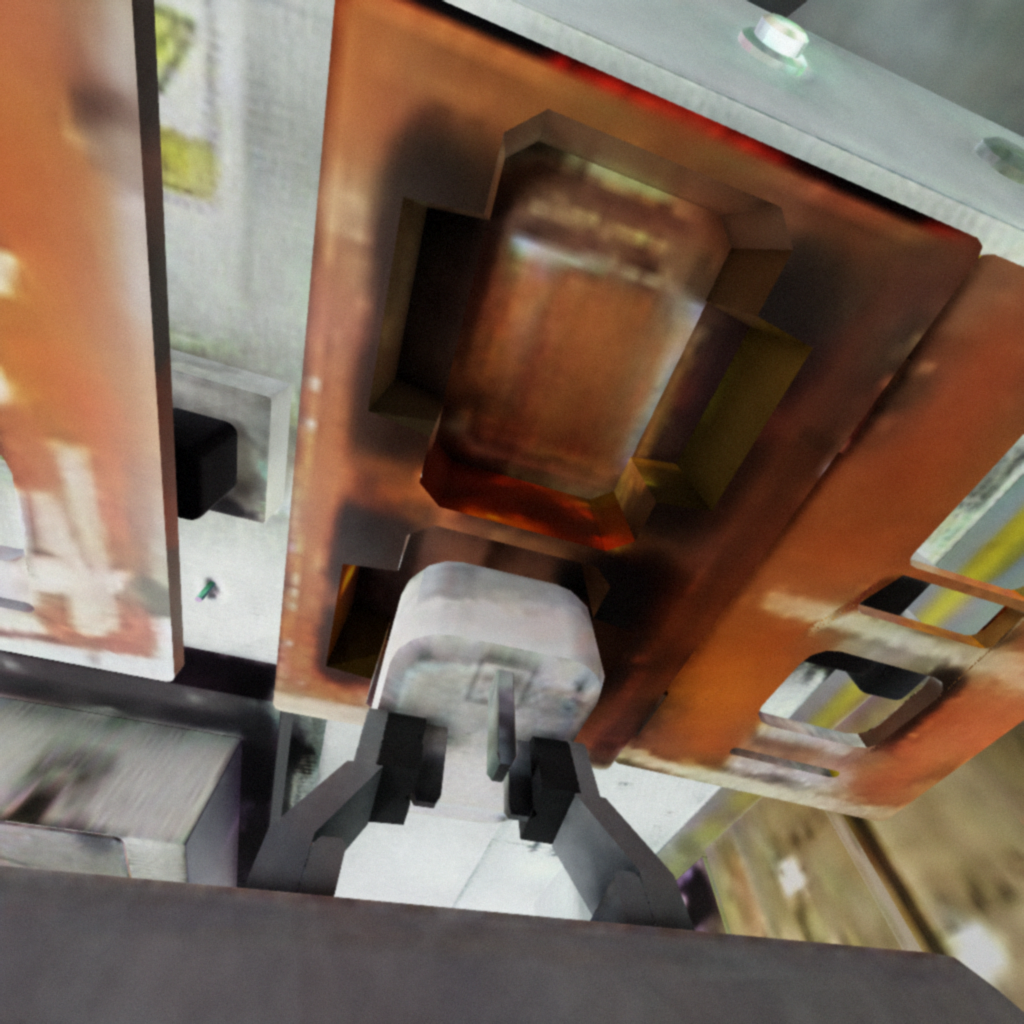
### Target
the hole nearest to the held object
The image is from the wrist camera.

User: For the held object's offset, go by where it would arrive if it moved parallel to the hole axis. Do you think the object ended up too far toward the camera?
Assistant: No
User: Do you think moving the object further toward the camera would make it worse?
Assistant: No
